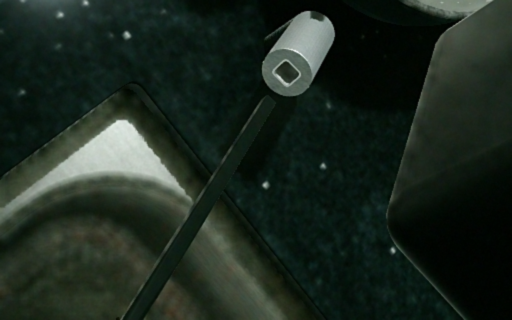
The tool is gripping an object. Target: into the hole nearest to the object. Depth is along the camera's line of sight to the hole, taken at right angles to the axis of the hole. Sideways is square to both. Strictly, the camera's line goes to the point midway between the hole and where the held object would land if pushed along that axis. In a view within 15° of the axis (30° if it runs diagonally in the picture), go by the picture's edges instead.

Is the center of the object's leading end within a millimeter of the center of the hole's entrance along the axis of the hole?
no
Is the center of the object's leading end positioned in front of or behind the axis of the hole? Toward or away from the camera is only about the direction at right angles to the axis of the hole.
behind
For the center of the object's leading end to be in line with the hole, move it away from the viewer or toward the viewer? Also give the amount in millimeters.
4 mm toward
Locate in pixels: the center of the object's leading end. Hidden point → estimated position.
(268, 101)
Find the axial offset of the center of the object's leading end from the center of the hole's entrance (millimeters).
23
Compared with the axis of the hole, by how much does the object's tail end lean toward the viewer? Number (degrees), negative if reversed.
0.8
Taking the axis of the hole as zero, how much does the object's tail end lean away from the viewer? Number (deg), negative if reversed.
-0.8
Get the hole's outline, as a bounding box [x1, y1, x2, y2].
[272, 59, 300, 86]
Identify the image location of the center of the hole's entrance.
(286, 73)
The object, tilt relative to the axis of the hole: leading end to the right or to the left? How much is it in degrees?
0.2 deg left
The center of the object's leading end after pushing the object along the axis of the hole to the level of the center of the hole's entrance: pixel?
(282, 78)
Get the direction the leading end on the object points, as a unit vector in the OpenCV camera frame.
[0.30, -0.54, 0.79]
